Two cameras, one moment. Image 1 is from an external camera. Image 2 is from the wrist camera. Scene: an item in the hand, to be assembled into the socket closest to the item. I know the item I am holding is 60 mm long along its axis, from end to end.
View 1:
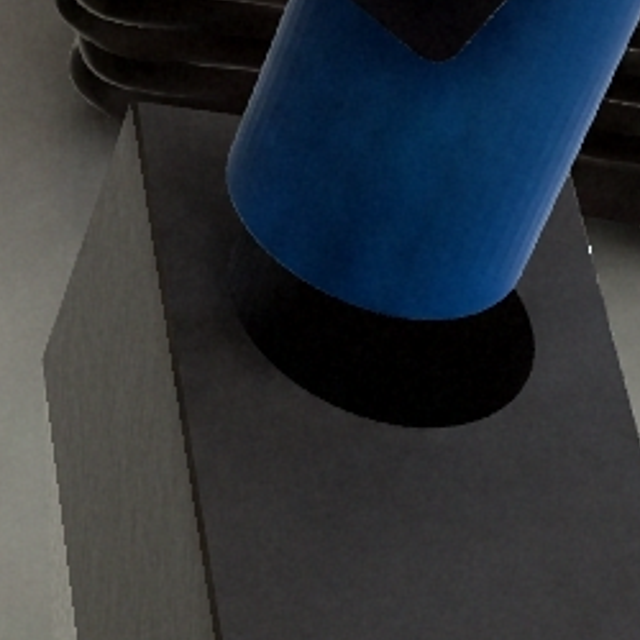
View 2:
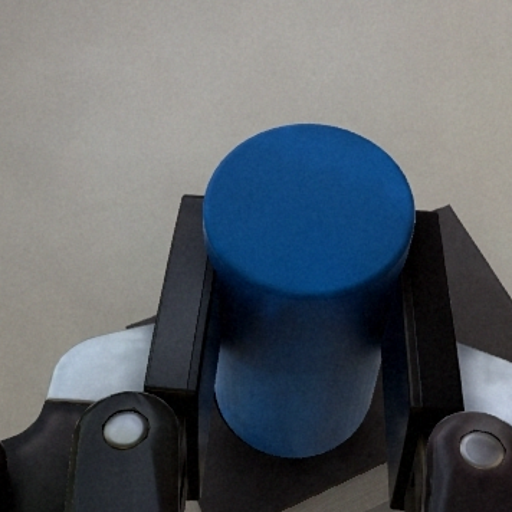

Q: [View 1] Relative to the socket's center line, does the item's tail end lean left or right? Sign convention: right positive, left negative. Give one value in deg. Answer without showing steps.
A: 1
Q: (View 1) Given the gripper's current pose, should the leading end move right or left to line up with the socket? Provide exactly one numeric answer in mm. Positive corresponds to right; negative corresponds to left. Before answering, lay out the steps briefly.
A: Leading end at (373, 217), socket at (382, 308)
Gap along the axis ≈ 9.0 mm
Pushed straight in, it lands at (344, 288)
Its miss has a component of 42.6 px left
Scale that way ≈ 10.83 px/mm
Offset = 42.6 / 10.83 = 3.9 mm
Answer: 3.9
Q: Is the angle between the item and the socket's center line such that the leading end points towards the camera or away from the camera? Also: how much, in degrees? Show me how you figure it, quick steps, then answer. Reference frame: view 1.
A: Leading end at (373, 217)
10 mm back along its center line: (410, 132)
If it were straight, that would be at (406, 135)
The difference has a component of 5.0 px away from the camera
At about 6.79 px/mm, that's 5.0 / 6.79 = 0.7 mm
Its tail end leans asin(0.7 / 10) = 4° that way, so its leading end points towards the camera
Answer: towards, 4°
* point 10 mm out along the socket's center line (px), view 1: (415, 229)
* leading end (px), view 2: (294, 381)
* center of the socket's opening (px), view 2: (290, 380)
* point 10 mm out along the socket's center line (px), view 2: (296, 359)
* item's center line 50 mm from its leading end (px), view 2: (306, 241)
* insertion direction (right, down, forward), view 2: [-0.10, 0.61, 0.79]
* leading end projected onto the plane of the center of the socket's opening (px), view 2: (288, 400)
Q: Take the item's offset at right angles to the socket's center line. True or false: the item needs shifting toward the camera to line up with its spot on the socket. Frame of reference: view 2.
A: False
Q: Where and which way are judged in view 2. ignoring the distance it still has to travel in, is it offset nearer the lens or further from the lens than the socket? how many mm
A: nearer the lens, 3.9 mm
